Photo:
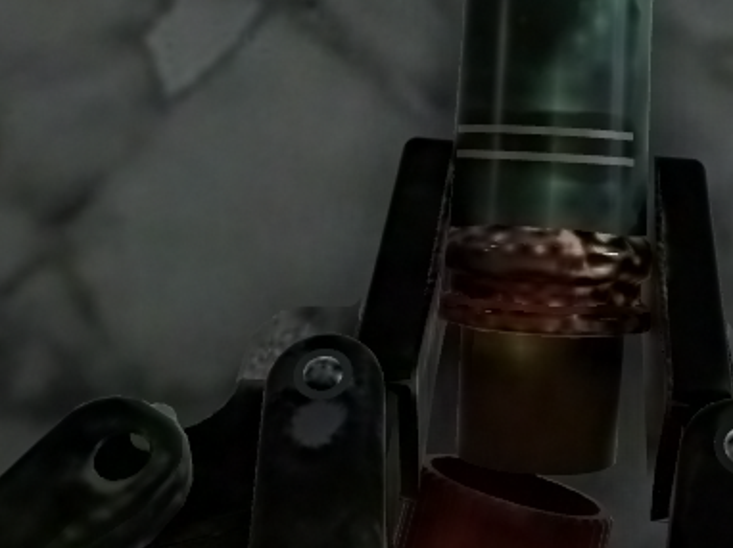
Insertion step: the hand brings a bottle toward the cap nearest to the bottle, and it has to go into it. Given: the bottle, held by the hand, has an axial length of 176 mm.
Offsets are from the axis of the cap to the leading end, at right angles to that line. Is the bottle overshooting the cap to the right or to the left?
right

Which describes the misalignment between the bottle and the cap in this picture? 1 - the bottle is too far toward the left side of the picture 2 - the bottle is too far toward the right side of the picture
2

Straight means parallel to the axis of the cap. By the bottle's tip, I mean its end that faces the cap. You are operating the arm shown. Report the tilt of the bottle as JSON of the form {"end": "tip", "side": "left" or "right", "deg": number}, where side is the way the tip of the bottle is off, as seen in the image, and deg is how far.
{"end": "tip", "side": "right", "deg": 12}

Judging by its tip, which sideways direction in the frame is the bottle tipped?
Right

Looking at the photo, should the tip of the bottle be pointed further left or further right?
It should be pointed further left.

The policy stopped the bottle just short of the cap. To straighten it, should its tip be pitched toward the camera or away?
Its tip should be pitched toward the camera.

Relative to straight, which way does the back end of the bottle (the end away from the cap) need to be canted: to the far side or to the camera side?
Far side

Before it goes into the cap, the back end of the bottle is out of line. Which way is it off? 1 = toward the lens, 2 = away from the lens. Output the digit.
1

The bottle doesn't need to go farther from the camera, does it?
No, it doesn't.
